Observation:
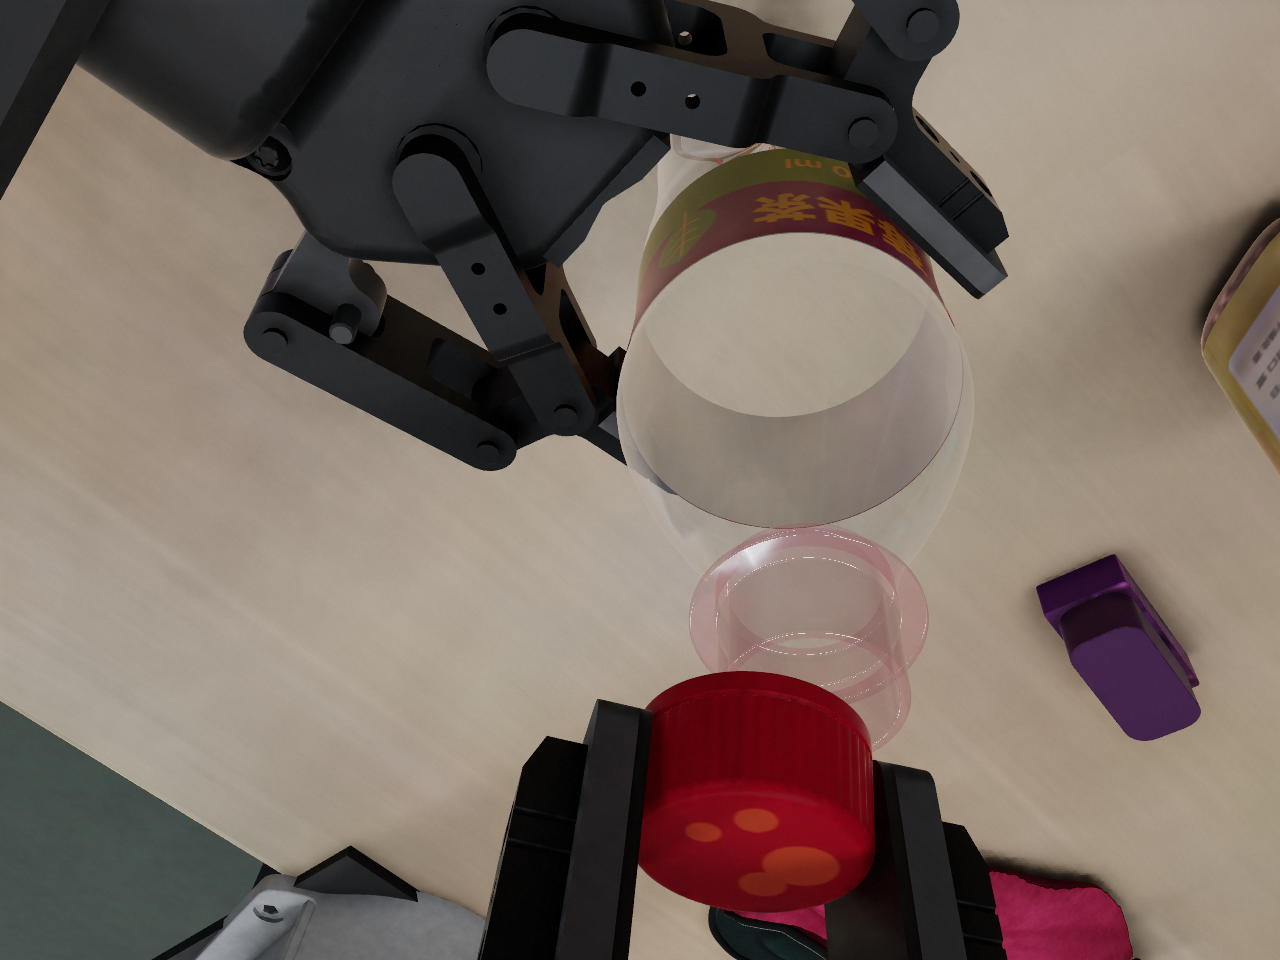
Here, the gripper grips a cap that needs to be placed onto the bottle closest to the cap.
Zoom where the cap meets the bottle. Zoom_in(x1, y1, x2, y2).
zoom_in(480, 370, 1070, 960)
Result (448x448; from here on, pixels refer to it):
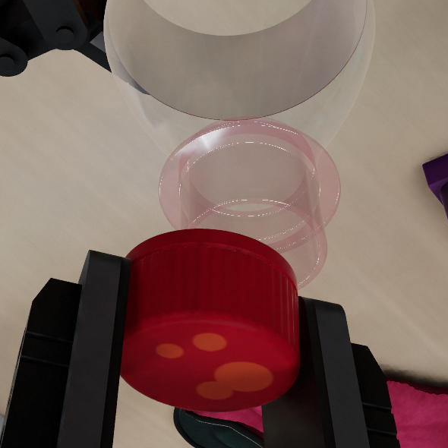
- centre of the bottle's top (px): [252, 253]
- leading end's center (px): [206, 283]
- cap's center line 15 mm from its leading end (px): [203, 366]
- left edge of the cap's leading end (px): [119, 279]
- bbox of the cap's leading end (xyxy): [119, 227, 297, 331]
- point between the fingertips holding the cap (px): [198, 342]
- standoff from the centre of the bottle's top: 5 mm
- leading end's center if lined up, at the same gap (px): [253, 277]
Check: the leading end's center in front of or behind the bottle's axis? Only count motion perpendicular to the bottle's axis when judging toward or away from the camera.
behind
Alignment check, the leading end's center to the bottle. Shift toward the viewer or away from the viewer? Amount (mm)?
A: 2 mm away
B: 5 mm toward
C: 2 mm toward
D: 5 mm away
C
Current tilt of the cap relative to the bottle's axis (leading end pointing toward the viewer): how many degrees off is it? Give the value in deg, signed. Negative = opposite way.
+7
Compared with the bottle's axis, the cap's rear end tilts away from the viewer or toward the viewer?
away
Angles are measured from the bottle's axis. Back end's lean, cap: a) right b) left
b
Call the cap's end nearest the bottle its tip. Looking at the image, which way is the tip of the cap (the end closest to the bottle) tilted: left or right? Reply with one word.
right
